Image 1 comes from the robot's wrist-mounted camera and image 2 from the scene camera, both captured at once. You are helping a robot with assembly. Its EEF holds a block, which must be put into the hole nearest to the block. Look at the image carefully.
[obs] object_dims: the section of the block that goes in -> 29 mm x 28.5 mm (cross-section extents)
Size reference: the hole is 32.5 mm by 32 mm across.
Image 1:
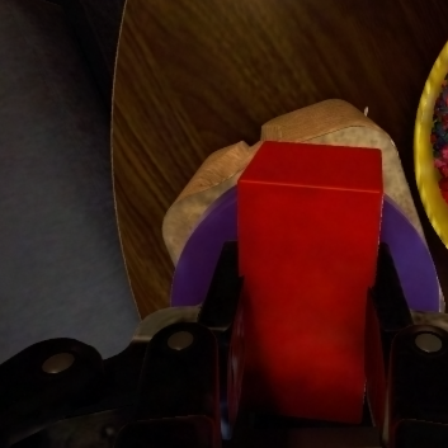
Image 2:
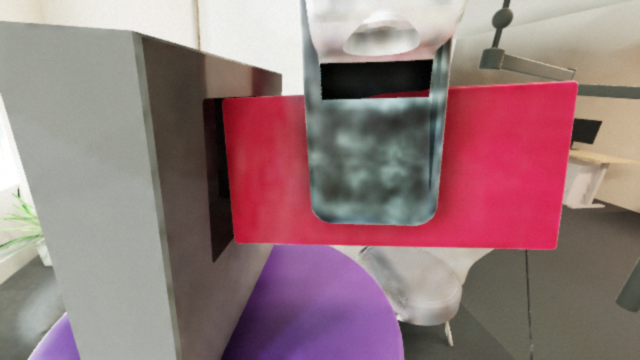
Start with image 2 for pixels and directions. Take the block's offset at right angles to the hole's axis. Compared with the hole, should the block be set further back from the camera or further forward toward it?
Further forward

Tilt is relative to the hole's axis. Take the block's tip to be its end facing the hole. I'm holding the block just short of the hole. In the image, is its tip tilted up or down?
Down

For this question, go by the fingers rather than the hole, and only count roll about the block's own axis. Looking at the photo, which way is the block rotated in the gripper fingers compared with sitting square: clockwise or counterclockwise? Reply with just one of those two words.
clockwise

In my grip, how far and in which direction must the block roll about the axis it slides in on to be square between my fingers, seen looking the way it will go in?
6° counterclockwise

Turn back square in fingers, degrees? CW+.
-6°

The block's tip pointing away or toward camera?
away

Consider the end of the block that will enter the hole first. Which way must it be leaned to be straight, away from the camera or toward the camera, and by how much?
Toward the camera, 4°

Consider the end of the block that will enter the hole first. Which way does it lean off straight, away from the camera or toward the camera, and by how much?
Away from the camera, 4°

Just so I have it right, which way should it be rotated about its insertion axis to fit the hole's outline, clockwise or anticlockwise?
Anticlockwise

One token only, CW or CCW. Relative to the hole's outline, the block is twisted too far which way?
CW

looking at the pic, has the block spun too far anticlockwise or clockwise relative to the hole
clockwise
